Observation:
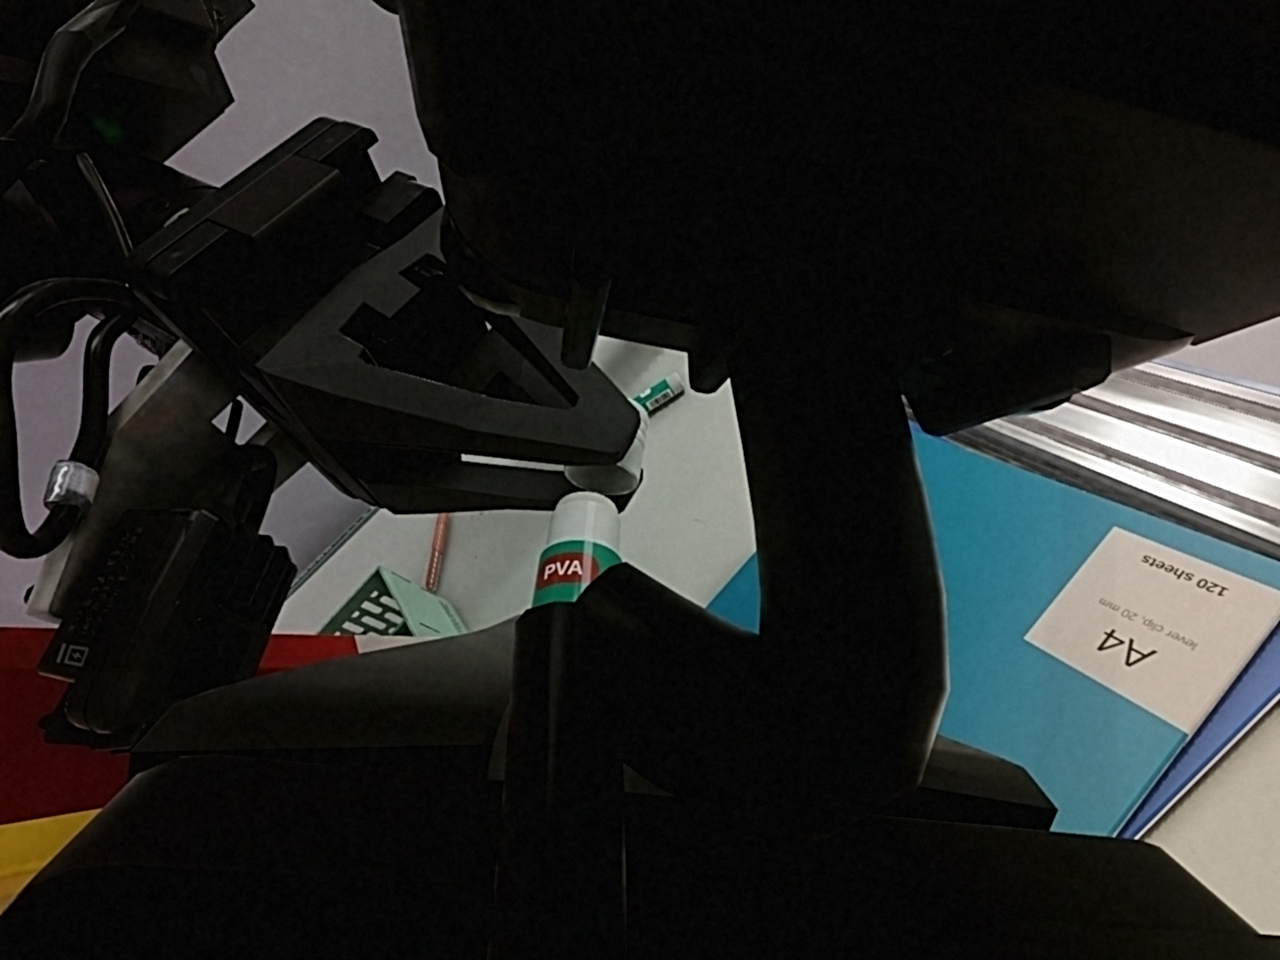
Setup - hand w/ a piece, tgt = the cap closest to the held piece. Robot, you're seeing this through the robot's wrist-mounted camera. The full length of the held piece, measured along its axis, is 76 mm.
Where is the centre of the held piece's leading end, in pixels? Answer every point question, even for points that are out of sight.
(587, 510)

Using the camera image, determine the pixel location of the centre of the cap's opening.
(601, 477)

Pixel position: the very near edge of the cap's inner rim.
(604, 460)

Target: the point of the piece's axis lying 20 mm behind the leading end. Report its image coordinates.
(579, 578)

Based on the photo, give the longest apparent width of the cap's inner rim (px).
68 px

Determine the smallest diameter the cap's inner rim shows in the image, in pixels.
32 px

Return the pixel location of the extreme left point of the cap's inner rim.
(567, 470)

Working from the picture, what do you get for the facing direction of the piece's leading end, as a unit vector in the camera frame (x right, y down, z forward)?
[0.02, -0.74, 0.68]

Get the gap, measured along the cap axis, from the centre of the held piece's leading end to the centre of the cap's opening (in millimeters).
9.9 mm

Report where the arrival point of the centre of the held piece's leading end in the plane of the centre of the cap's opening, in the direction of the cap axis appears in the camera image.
(594, 476)

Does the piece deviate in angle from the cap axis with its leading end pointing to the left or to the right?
left

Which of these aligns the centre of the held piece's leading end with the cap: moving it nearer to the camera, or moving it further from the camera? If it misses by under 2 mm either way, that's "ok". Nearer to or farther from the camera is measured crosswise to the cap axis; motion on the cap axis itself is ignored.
ok

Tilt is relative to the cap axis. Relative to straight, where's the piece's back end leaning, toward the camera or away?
It's leaning toward the camera.

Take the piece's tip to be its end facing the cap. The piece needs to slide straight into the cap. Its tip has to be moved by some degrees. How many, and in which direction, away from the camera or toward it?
15 degrees, toward the camera.
